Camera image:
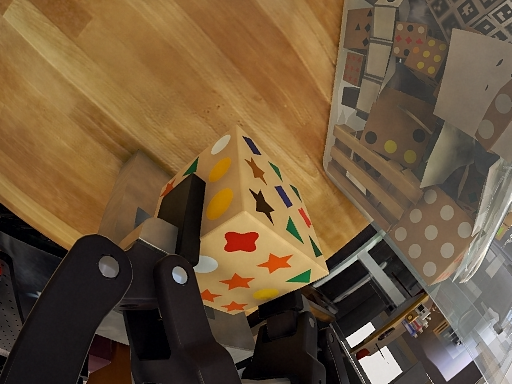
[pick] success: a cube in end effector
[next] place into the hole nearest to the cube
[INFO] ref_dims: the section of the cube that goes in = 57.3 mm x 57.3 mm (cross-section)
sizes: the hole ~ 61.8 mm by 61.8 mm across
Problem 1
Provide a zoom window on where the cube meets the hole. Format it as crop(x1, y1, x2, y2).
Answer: crop(70, 84, 370, 384)
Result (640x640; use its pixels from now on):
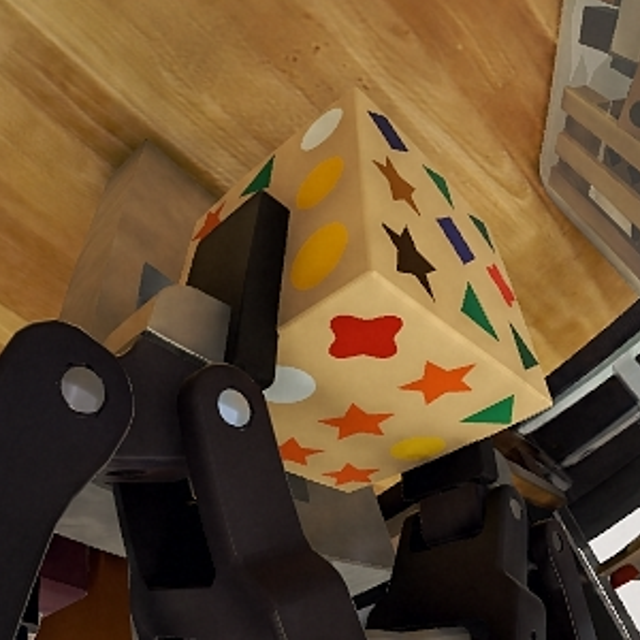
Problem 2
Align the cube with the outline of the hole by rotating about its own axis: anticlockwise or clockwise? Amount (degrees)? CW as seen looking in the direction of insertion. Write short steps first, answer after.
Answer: Across its leading end, its midline runs from (170, 305) to (341, 401)
Matched to the hole, that would run from (170, 307) to (341, 399)
So it's rolled about 1° clockwise
So: anticlockwise, 1 deg
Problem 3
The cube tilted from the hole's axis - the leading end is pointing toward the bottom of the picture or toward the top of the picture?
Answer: up
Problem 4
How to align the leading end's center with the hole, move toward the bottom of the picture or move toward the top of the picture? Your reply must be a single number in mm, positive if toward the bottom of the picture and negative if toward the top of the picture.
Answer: -2.5
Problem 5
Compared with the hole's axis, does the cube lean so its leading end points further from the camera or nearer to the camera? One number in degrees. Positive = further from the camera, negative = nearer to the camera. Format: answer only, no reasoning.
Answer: +14
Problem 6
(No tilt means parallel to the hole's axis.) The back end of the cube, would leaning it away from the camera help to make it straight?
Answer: Yes
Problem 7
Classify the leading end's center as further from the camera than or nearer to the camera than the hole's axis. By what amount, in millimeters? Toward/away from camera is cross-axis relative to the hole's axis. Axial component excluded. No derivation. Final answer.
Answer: nearer, 11.5 mm
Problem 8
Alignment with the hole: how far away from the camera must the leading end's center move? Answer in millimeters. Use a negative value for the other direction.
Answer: +11.5
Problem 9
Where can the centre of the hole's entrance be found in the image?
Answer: (220, 382)
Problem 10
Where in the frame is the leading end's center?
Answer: (264, 360)
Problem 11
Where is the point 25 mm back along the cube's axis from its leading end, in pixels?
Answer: (336, 315)
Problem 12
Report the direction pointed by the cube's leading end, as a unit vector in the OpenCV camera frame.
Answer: [-0.78, 0.53, 0.34]
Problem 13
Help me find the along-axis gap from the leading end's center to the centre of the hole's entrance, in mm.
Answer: 22.0 mm
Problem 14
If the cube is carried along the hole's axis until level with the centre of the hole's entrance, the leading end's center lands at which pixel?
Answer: (208, 403)
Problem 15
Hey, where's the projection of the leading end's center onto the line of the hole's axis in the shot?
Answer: (273, 341)
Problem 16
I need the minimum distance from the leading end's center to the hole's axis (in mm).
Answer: 11.8 mm
